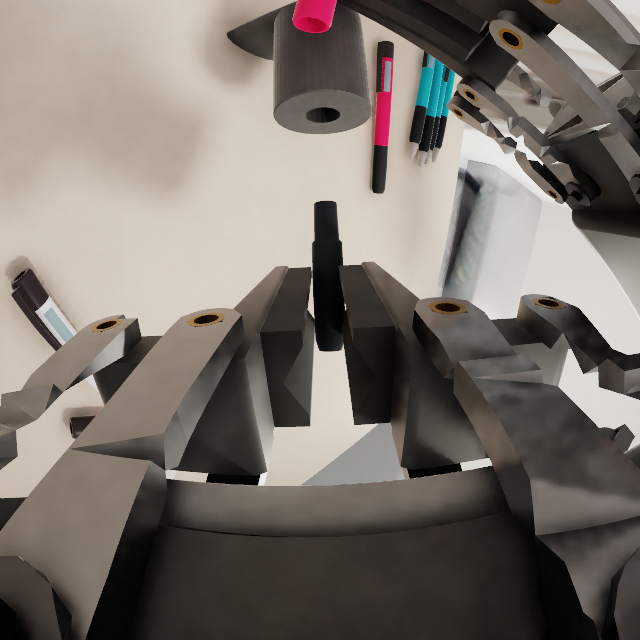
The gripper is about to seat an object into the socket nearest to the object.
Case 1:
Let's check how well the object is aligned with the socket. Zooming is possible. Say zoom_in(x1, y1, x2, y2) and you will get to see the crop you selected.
zoom_in(180, 20, 460, 300)
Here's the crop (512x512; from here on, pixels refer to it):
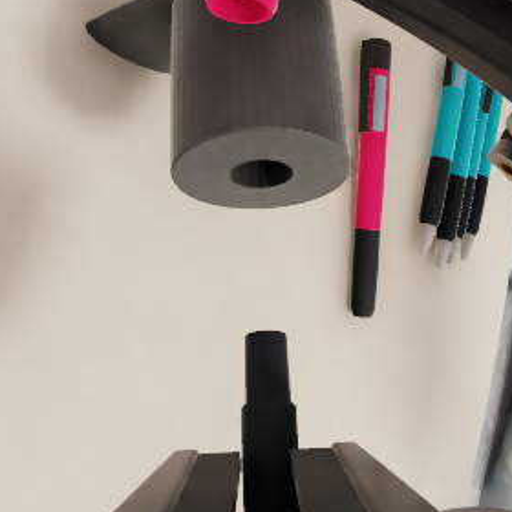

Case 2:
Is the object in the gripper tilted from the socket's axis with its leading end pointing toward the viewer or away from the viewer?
away

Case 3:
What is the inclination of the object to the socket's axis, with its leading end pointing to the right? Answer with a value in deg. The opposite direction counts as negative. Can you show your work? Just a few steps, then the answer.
Leading end at x=265, y=336
30 mm back along its center line: x=271, y=493
If it were straight, that would be at x=272, y=492
The difference has a component of 0.4 px to the left
At about 5.36 px/mm, that's 0.4 / 5.36 = 0.1 mm
Its rear end leans asin(0.1 / 30) = 0° that way
Answer: 0

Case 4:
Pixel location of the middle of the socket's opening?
x=261, y=174

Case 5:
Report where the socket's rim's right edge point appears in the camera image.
x=293, y=173

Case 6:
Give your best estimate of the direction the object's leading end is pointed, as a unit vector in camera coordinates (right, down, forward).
[-0.04, -1.00, -0.05]

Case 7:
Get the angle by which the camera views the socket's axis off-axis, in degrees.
62°

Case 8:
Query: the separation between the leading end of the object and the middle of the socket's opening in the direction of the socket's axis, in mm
34.6 mm

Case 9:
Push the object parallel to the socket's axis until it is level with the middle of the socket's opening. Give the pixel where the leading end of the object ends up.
x=258, y=175

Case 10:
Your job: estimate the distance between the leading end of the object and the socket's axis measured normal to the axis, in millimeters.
0.9 mm
